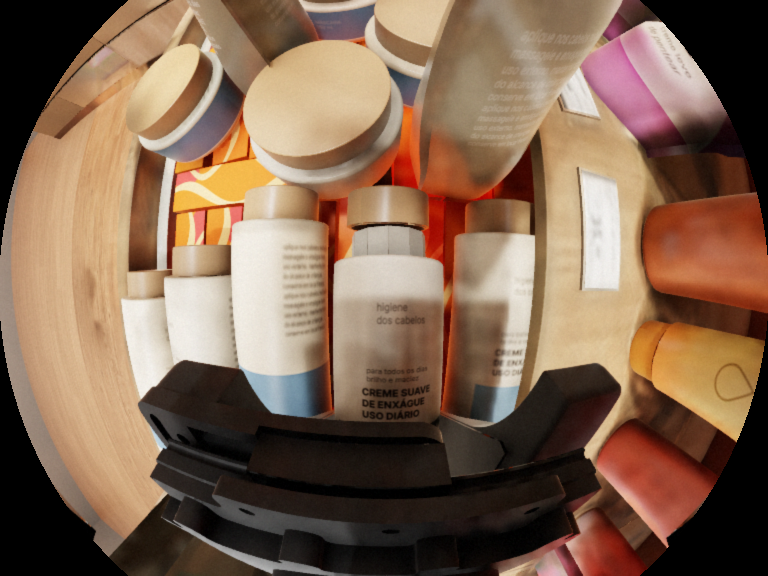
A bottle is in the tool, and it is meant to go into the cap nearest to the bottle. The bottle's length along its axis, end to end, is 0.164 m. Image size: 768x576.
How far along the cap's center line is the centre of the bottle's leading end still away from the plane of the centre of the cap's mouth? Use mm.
4.5 mm
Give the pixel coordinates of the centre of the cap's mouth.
(387, 228)
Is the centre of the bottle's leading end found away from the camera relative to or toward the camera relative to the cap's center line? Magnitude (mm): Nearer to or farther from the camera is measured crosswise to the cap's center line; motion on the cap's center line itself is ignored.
Can't tell exactly from this view: probably between 5.0 mm toward and 15.0 mm away. A closer look or another angle would help.
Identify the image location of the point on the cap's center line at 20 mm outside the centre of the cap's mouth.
(387, 264)
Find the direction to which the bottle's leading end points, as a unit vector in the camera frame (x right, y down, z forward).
[0.01, -1.00, 0.07]
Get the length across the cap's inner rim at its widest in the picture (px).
73
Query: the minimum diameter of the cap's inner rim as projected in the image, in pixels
9
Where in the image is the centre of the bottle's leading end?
(388, 236)
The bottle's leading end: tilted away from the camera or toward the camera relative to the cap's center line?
away
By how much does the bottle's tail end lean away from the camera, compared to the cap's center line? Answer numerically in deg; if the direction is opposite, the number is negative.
-10
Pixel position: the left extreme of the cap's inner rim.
(351, 228)
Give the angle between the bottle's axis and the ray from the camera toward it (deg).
75
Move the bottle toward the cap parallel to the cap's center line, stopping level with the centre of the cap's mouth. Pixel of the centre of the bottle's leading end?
(388, 228)
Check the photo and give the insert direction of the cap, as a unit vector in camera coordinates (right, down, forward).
[0.01, -0.99, -0.10]
